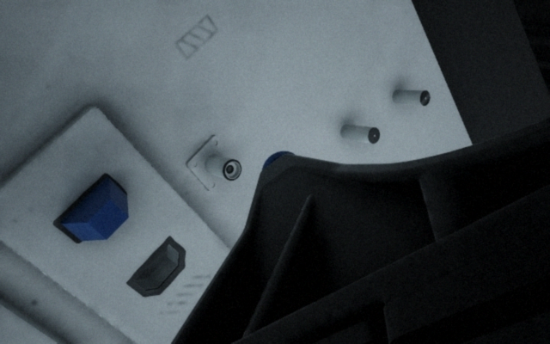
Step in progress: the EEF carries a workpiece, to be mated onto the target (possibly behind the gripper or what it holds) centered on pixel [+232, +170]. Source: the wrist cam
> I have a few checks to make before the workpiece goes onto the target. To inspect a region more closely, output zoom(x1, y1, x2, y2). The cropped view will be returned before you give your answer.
zoom(190, 120, 310, 240)
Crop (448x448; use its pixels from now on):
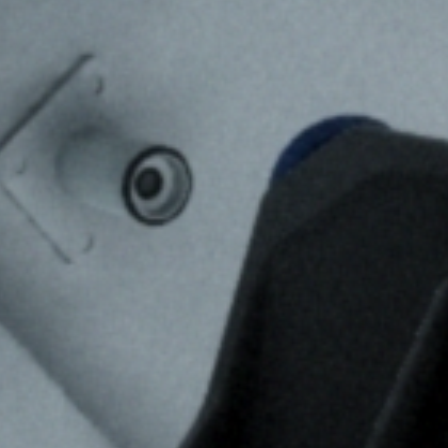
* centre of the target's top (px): (159, 186)
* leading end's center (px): (340, 186)
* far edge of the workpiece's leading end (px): (404, 211)
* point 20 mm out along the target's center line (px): (267, 221)
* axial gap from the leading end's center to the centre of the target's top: 29 mm
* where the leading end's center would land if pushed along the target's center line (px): (178, 141)
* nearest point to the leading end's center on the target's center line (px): (319, 238)
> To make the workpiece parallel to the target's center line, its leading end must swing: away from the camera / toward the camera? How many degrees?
toward, 12°
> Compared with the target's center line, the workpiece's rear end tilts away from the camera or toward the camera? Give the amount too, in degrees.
toward, 12°
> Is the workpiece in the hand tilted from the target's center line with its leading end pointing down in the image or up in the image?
up
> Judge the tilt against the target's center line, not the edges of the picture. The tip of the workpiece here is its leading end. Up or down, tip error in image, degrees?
Up 17°
